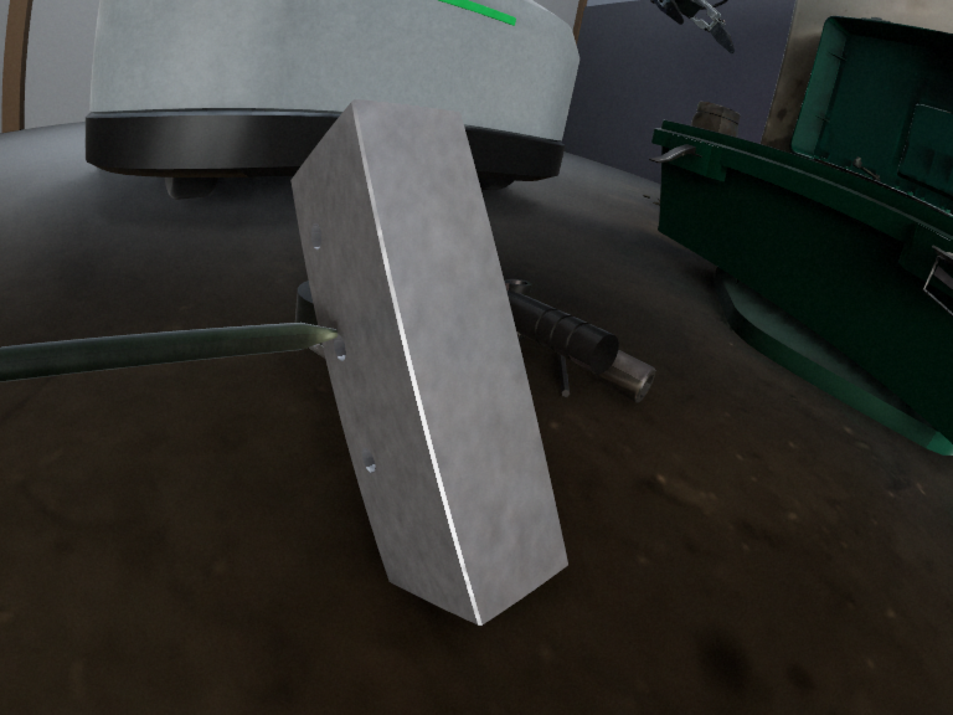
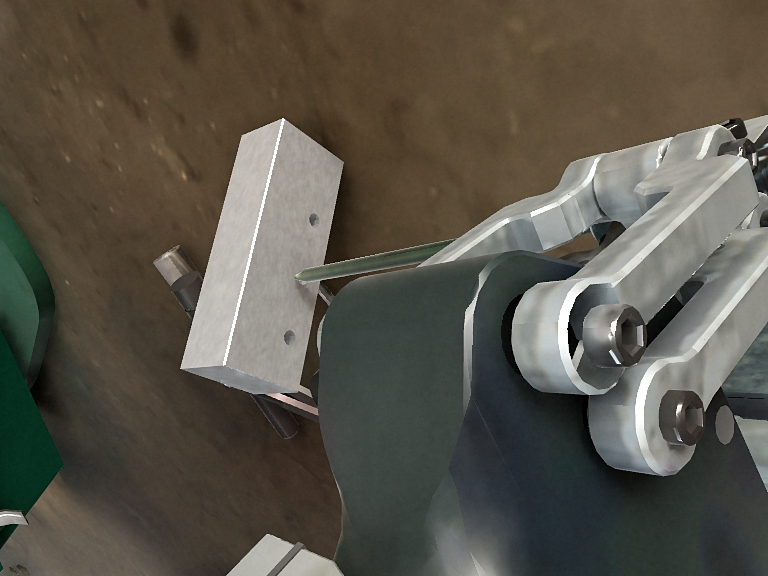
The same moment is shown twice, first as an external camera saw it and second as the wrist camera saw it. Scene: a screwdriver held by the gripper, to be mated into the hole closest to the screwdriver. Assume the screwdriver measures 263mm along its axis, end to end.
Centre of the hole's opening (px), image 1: (339, 347)
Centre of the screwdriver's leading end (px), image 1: (335, 333)
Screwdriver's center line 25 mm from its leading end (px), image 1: (232, 341)
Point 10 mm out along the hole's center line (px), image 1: (301, 355)
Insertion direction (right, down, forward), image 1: [0.75, -0.20, 0.64]
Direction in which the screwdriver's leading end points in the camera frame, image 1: [0.67, -0.09, 0.74]
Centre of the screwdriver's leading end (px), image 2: (296, 277)
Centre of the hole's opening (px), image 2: (302, 277)
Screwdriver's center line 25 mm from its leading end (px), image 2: (330, 271)
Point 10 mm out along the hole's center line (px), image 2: (318, 274)
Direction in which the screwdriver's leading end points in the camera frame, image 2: [-0.65, 0.09, 0.76]
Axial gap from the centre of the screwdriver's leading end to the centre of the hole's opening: 2.8 mm
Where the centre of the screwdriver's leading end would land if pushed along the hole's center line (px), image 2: (291, 278)
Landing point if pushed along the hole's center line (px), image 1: (346, 331)

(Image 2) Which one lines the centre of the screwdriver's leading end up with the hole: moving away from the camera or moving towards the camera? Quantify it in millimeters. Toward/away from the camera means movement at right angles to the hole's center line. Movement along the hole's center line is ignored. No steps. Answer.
6.4 mm away

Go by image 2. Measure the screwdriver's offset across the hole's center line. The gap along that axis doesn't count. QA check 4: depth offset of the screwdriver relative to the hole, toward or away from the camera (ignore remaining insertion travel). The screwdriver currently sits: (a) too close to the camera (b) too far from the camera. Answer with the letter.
a

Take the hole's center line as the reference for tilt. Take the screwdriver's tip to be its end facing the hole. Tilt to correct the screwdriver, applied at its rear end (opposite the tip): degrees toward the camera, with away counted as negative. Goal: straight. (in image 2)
-10°

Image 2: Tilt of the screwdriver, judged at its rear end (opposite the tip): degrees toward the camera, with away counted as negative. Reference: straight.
10°

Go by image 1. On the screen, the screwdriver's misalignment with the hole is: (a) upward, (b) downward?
(a) upward
